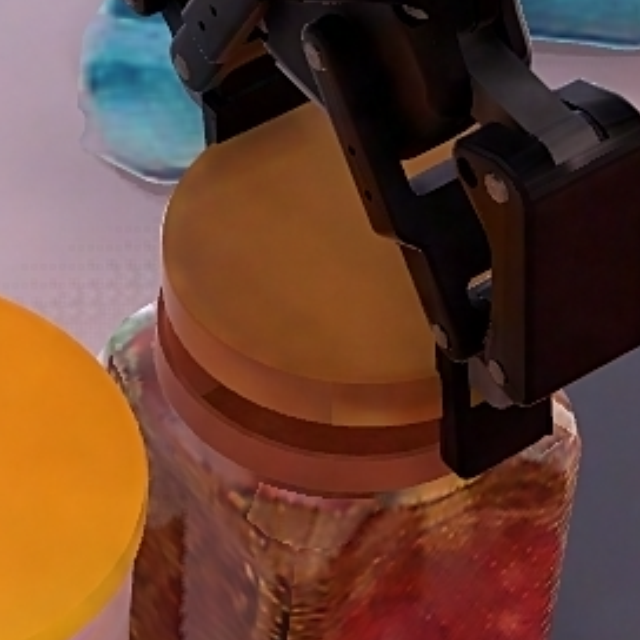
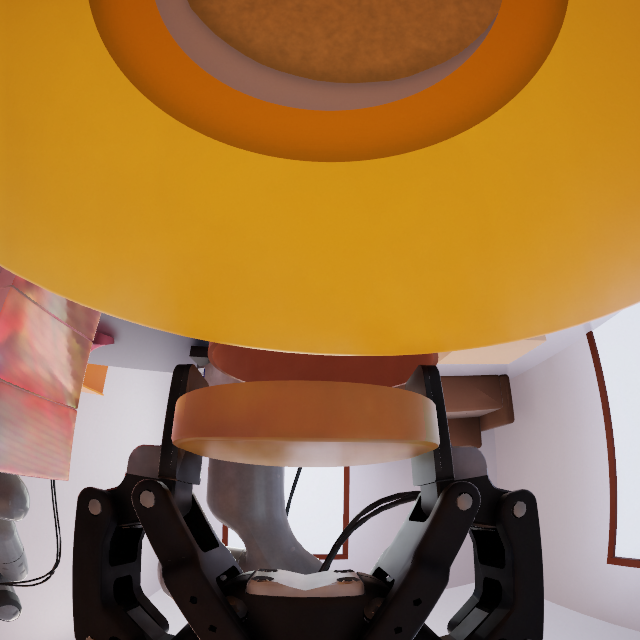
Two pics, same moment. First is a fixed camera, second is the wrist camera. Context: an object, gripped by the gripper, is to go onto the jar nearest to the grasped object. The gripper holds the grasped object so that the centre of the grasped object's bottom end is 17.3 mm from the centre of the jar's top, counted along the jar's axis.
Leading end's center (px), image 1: (368, 274)
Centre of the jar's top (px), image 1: (346, 323)
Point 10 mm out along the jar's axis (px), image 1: (350, 286)
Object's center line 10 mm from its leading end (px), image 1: (368, 237)
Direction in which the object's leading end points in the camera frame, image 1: [-0.01, 0.69, 0.72]
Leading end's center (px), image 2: (305, 422)
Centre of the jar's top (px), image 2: (322, 370)
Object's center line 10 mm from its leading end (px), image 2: (305, 454)
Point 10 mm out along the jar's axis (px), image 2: (322, 400)
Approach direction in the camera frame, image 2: [0.02, -0.90, 0.44]
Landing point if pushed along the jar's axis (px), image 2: (307, 369)
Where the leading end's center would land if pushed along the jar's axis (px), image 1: (361, 338)
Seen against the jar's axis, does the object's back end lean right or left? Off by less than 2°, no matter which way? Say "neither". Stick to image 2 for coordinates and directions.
neither
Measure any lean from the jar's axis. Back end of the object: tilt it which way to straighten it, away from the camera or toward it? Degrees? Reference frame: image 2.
Away from the camera, 4.8°
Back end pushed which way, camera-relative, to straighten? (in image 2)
Away from the camera.
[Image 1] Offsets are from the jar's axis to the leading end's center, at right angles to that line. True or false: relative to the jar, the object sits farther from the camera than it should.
False
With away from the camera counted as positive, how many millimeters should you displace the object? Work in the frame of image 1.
3.7 mm
